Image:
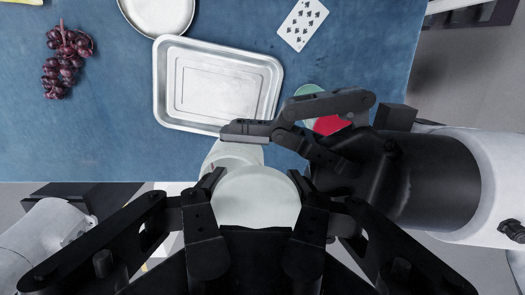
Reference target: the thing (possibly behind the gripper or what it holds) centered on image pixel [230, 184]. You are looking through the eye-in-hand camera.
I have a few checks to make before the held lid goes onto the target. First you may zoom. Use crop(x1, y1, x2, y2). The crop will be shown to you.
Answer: crop(140, 85, 350, 295)
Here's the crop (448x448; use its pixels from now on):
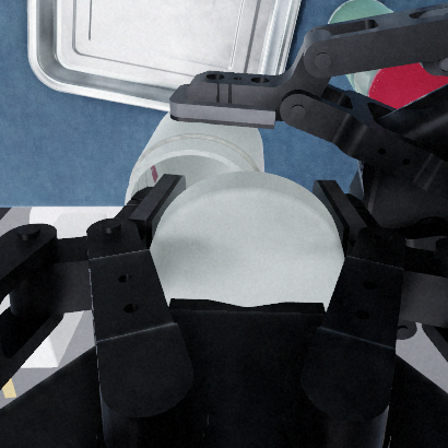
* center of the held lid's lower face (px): [247, 252]
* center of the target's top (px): [193, 211]
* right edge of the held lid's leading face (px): [337, 263]
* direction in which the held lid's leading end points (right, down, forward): [-0.01, -0.39, 0.92]
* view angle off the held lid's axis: 38 degrees
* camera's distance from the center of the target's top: 14.9 cm
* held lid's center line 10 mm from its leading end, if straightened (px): [246, 276]
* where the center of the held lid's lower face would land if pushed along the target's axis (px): [249, 212]
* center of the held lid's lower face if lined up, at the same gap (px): [184, 251]

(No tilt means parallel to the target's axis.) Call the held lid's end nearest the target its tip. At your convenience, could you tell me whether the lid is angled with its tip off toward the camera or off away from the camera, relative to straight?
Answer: Away
